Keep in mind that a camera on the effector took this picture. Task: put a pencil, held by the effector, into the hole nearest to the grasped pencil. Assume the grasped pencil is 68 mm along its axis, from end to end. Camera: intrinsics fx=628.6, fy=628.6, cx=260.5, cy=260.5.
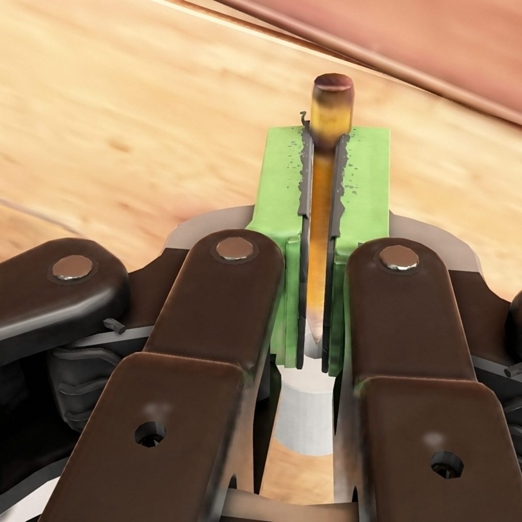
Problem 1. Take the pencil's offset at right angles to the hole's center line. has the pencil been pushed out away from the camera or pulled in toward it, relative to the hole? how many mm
pulled in toward the camera, 7.4 mm
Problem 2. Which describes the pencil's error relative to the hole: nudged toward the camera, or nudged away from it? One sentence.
It's nudged toward the camera.
